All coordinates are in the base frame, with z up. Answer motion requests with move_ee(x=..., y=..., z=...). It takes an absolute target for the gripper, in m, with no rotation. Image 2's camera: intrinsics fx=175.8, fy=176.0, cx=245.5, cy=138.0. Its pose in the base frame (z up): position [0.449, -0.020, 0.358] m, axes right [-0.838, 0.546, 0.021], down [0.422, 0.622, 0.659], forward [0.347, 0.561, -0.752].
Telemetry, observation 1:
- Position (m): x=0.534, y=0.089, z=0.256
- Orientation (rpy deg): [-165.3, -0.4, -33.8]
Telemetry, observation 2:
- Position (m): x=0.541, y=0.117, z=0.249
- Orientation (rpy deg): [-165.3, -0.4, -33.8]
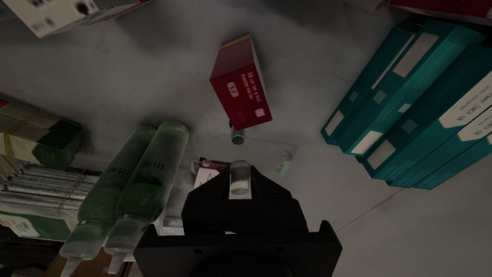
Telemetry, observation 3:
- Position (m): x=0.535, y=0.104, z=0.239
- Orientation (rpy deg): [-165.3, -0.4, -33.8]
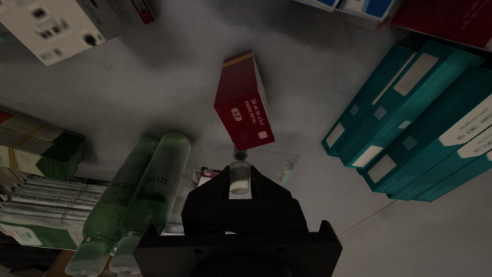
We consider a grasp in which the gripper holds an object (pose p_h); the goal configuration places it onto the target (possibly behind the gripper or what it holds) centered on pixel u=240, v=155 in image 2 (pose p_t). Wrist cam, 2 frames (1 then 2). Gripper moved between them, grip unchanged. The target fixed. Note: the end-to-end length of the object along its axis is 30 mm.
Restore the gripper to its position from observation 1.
move_ee(x=0.534, y=0.089, z=0.256)
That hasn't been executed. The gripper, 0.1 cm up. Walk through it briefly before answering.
Now at x=0.535, y=0.104, z=0.239
Move by x=0.000, y=0.000, z=0.001
x: 0.535 + 0.000 = 0.535
y: 0.104 + 0.000 = 0.104
z: 0.239 + 0.001 = 0.240
Answer: move_ee(x=0.535, y=0.104, z=0.240)
